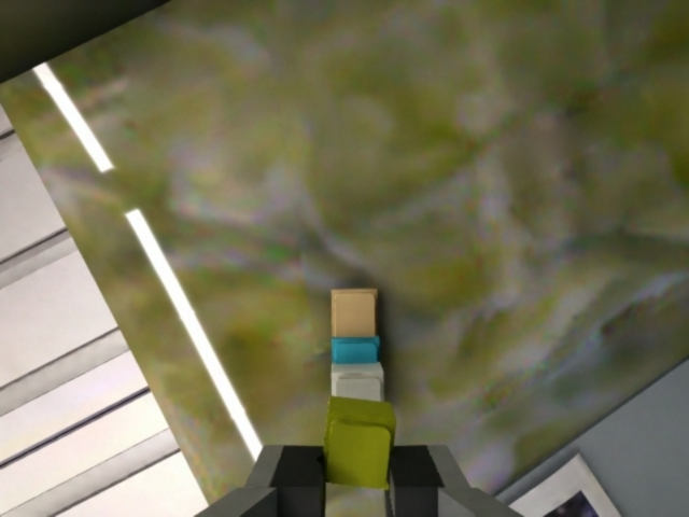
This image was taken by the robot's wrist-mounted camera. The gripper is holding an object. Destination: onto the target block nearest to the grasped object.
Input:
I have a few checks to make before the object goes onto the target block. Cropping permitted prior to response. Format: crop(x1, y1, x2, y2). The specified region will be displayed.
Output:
crop(330, 360, 480, 510)
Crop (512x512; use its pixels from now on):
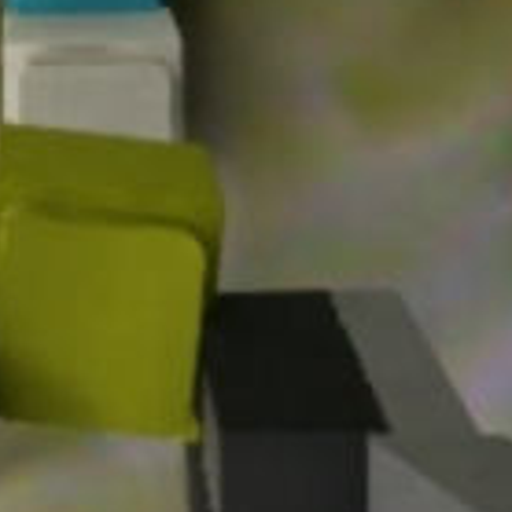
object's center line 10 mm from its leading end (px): (94,314)

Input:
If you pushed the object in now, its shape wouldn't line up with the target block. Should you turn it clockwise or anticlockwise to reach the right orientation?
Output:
Turn it anticlockwise.

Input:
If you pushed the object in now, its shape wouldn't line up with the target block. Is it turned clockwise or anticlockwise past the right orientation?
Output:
It's turned clockwise past it.
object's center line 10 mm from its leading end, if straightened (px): (97,315)

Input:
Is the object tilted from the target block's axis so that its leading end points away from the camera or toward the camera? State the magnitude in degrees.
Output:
0°
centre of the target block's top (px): (96,186)
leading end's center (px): (90,237)

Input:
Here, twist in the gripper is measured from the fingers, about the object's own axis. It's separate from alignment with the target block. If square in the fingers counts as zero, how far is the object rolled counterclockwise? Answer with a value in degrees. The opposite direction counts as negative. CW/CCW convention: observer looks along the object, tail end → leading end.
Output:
-7

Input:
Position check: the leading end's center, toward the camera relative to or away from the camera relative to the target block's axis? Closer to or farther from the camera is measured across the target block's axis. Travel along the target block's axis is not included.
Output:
toward

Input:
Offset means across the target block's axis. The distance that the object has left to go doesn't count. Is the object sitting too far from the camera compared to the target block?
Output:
No
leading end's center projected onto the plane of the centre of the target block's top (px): (83,160)
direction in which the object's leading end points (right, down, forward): [0.01, 0.01, 1.00]
